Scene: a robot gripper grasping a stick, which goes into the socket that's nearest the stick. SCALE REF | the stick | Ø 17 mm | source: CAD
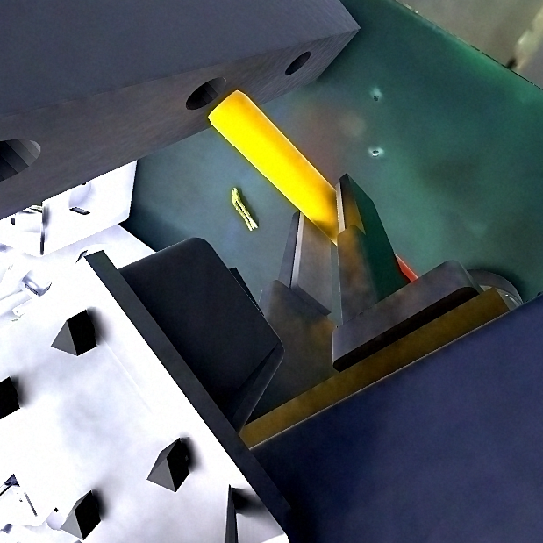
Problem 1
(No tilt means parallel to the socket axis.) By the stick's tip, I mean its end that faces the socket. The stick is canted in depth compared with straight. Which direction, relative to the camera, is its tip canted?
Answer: Toward the camera
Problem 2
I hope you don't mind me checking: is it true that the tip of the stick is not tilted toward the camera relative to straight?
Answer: No
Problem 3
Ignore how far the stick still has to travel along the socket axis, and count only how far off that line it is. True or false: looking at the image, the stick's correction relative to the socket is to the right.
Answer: False
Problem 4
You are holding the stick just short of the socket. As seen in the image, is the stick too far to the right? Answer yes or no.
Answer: Yes
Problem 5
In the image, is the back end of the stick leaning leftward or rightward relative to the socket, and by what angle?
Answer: Rightward, 4°
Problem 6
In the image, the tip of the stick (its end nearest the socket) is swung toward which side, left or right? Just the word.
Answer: left
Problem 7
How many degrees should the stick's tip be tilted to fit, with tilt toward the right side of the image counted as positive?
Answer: 4°
